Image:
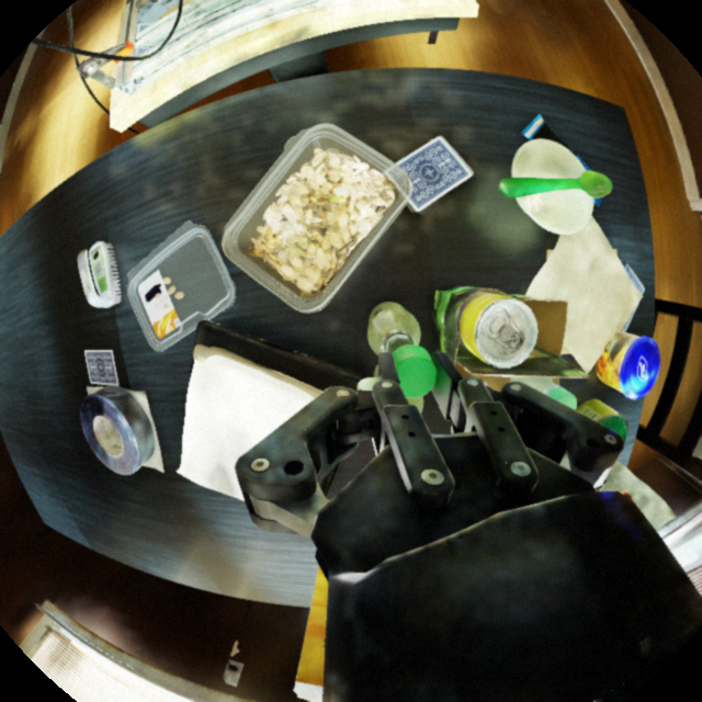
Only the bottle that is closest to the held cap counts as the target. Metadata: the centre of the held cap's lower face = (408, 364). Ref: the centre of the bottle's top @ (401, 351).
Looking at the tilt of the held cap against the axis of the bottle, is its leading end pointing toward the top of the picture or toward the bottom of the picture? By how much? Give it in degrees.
10° up
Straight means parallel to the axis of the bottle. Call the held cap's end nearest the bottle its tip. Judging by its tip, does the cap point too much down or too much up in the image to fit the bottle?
up
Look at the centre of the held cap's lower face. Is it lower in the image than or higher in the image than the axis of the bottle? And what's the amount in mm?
1 mm higher
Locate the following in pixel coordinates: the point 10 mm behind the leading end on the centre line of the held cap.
(411, 371)
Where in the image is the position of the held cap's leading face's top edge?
(410, 343)
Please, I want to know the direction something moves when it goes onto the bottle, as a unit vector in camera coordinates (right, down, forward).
[0.07, -0.22, 0.97]
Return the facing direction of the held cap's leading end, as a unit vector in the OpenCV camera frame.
[0.00, -0.39, 0.92]
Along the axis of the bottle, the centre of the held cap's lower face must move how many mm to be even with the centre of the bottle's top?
Hard to tell when looking along the axis: probably 29 to 51 mm. A look from the side would settle it.
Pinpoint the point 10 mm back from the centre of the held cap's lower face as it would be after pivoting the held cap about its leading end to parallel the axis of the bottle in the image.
(410, 368)
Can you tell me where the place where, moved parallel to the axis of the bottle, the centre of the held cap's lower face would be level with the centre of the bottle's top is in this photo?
(403, 350)
